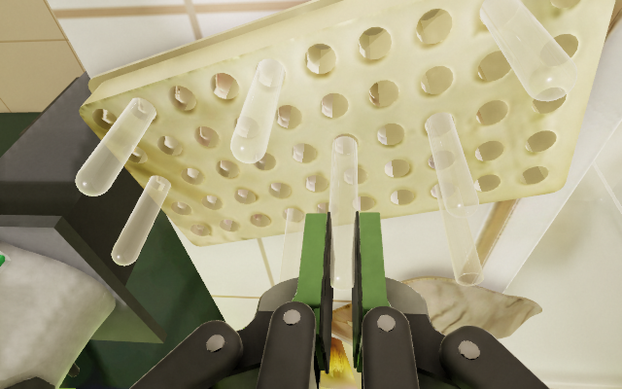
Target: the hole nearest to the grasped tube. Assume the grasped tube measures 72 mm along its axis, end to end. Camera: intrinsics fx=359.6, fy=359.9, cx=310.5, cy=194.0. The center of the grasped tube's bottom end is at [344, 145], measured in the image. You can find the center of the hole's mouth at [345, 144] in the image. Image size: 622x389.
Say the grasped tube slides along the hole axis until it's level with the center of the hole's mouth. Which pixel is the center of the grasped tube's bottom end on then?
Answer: [344, 140]
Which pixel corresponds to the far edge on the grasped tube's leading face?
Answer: [344, 154]
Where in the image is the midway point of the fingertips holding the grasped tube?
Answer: [343, 236]
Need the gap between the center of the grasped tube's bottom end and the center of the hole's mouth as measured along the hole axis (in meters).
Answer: 0.0034
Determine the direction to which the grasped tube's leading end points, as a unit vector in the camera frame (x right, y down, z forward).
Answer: [0.07, -0.74, 0.67]
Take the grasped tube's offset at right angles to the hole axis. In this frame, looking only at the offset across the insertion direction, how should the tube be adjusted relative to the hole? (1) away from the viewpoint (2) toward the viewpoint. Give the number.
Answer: 1
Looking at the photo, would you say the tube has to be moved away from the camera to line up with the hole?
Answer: Yes
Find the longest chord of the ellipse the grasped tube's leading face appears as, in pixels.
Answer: 25
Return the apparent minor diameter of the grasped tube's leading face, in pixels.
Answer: 19
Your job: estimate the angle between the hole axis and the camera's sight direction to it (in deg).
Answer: 39.1
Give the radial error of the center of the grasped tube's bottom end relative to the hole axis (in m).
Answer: 0.0020
